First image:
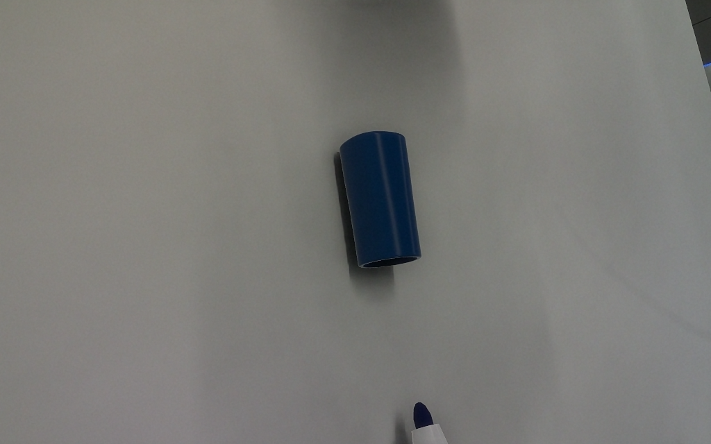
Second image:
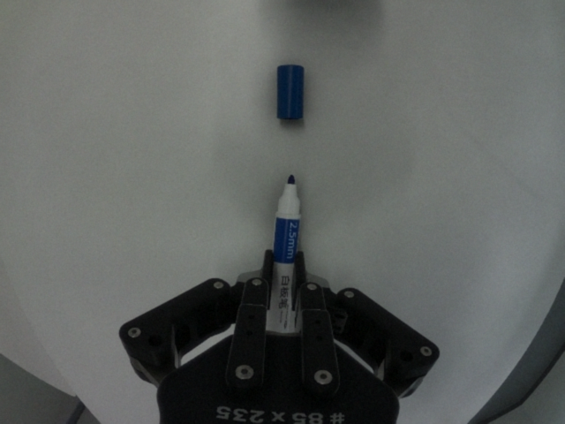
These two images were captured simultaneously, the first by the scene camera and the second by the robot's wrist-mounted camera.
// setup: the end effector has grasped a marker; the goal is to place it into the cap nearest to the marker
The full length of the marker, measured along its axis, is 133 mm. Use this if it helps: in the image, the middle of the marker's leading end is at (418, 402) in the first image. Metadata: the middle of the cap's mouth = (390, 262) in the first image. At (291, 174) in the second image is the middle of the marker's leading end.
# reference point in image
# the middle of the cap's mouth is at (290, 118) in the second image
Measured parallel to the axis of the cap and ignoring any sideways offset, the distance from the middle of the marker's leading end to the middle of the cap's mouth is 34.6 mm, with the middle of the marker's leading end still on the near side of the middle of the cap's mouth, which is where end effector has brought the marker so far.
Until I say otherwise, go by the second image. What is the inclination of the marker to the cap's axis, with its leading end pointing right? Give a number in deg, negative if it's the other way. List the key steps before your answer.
Leading end at (291, 174)
50 mm back along its center line: (284, 253)
If it were straight, that would be at (290, 247)
The difference has a component of 5.3 px left
At about 1.52 px/mm, that's 5.3 / 1.52 = 3.5 mm
Its rear end leans asin(3.5 / 50) = 4° that way, so its leading end points right
Answer: 4
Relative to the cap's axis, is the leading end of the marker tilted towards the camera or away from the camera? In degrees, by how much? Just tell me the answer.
Away, 14°
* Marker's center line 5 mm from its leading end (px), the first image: (423, 423)
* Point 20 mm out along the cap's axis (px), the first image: (402, 342)
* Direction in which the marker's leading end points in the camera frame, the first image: [-0.24, -0.88, 0.41]
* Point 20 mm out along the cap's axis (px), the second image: (289, 151)
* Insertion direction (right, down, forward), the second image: [0.01, -0.95, -0.31]
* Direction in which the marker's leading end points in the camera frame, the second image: [0.09, -0.99, -0.07]
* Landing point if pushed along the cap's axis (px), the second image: (293, 118)
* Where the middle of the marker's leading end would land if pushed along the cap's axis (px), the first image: (396, 261)
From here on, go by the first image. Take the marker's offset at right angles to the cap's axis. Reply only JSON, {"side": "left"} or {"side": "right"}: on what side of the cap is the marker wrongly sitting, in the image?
{"side": "right"}
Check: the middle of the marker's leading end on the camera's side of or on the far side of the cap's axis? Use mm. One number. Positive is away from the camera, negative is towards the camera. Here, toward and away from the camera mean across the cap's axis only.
0.9
